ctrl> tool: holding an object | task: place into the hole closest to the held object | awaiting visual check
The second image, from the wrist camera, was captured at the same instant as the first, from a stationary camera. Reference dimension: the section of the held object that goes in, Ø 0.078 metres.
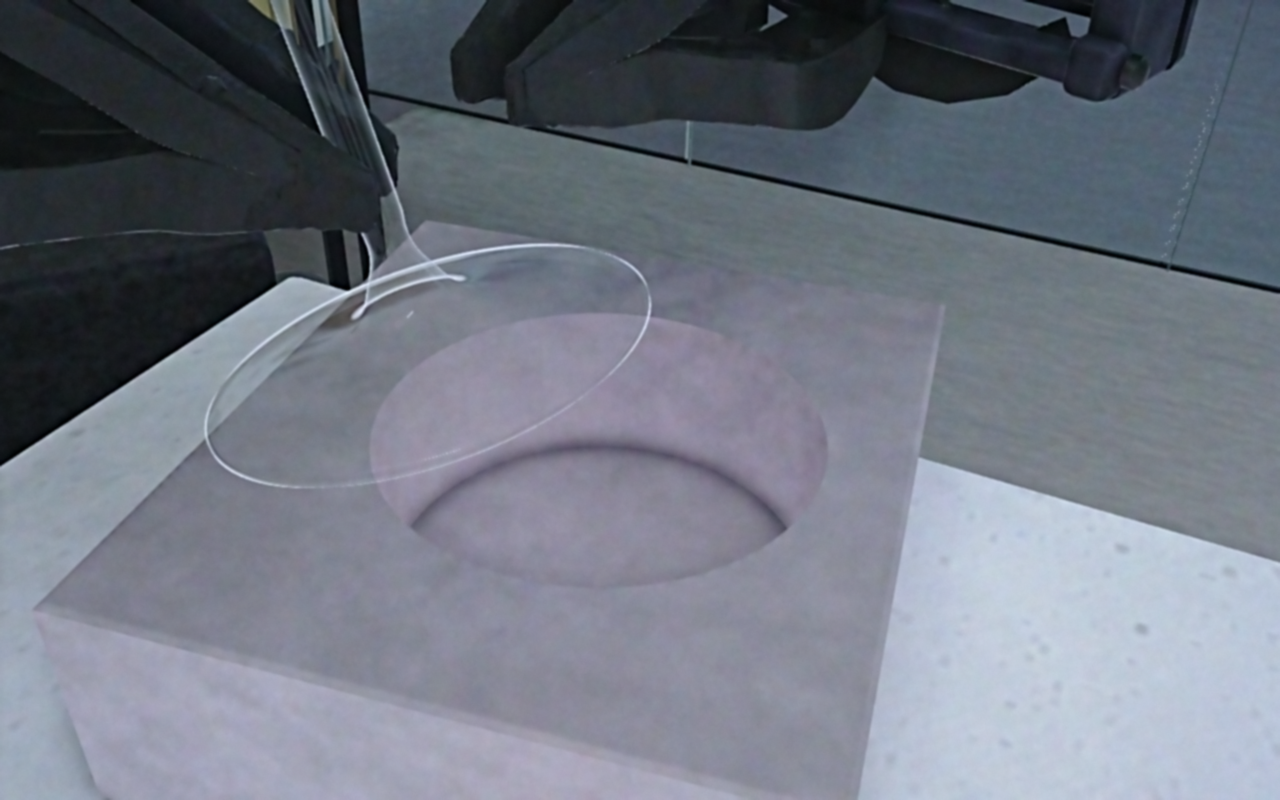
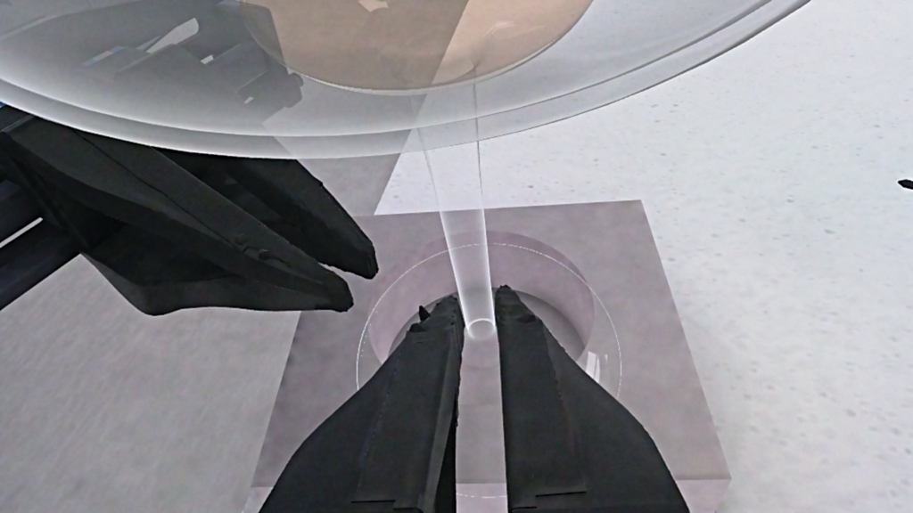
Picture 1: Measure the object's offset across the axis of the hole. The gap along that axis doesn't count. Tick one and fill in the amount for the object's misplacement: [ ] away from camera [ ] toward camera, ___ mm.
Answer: Away from camera, 9.0 mm

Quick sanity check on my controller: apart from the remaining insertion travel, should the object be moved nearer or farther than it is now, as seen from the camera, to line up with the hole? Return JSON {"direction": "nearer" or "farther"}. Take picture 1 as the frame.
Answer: {"direction": "nearer"}

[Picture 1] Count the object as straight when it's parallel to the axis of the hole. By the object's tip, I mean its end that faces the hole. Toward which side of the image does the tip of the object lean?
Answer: Right

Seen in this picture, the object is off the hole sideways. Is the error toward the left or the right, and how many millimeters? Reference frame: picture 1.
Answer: Toward the left, 28.5 mm

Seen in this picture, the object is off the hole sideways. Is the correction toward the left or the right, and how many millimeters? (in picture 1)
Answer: Toward the right, 28.5 mm

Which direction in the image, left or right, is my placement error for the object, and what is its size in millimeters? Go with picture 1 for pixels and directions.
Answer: Left, 28.5 mm

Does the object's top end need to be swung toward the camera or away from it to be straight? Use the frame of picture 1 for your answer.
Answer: The top end needs to be swung toward the camera.

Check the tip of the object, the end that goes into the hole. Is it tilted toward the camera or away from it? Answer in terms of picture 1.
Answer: Toward the camera

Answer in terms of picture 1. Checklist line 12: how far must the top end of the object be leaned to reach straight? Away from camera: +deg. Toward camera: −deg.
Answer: -6°
